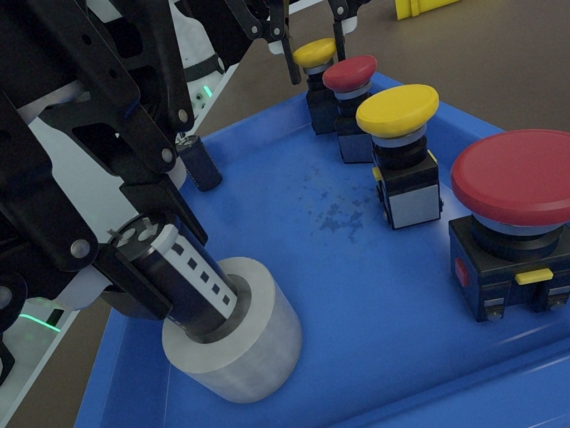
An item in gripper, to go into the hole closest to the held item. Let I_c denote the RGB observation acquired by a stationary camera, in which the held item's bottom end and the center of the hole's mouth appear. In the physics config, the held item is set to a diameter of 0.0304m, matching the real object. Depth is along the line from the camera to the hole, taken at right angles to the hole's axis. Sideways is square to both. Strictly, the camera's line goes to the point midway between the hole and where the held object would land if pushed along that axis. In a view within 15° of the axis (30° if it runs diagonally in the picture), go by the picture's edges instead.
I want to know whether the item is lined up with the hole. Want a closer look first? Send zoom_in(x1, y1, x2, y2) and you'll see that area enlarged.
zoom_in(120, 170, 330, 380)
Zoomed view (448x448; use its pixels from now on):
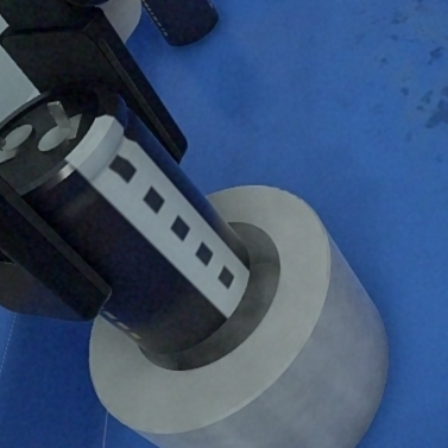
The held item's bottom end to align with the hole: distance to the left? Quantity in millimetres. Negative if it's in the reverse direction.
-2.3
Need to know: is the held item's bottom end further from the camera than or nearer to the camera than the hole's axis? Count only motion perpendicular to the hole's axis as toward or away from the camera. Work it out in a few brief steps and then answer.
Leading end at [190, 289], hole at [206, 289]
Gap along the axis ≈ 0.6 mm
Pushed straight in, it lands at [192, 290]
Its miss has a component of 9.7 px further from the camera
Scale that way ≈ 3.16 px/mm
Offset = 9.7 / 3.16 = 3.1 mm
Answer: Further
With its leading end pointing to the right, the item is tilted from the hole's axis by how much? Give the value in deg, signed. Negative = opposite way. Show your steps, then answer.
Leading end at [190, 289]
50 mm back along its center line: [43, 145]
If it were straight, that would be at [47, 143]
The difference has a component of 4.3 px to the left
At about 6.25 px/mm, that's 4.3 / 6.25 = 0.7 mm
Its rear end leans asin(0.7 / 50) = 1° that way, so its leading end points to the right
Answer: 1
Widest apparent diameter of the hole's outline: 173 px
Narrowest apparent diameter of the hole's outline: 115 px
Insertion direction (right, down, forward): [0.34, 0.71, 0.62]
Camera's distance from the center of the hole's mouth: 14.8 cm
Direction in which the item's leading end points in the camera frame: [0.35, 0.70, 0.62]
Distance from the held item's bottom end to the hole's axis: 3.8 mm
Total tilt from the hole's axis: 1°
